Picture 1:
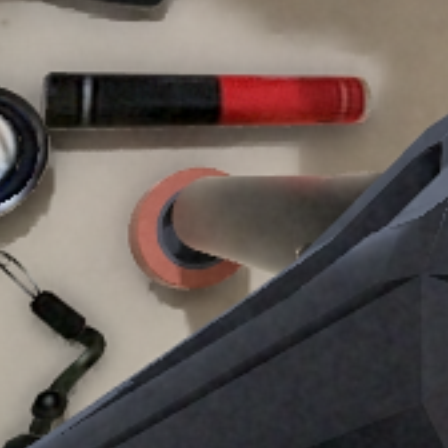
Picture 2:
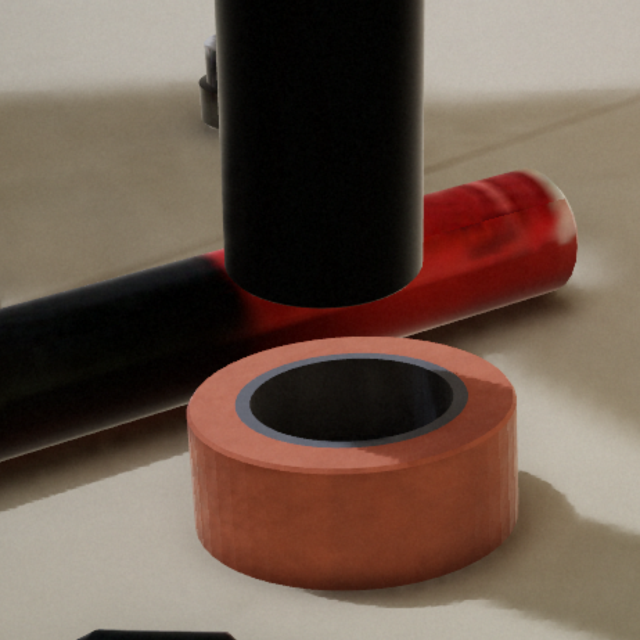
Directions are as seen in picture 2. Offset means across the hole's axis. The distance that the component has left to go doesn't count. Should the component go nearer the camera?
Yes
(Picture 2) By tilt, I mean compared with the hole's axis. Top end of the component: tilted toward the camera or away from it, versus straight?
Toward
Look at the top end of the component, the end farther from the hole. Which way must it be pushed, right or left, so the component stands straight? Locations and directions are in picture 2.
Left
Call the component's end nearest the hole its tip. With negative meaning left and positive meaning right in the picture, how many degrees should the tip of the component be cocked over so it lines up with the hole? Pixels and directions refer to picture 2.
1.9°
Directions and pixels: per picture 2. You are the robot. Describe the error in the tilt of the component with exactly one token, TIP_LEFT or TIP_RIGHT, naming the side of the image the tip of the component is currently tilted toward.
TIP_LEFT
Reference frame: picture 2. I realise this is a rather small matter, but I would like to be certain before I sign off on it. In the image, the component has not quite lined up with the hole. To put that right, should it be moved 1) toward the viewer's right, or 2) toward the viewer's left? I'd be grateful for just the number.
1
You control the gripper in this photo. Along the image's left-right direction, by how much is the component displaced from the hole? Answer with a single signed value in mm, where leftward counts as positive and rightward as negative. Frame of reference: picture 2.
+3.0 mm
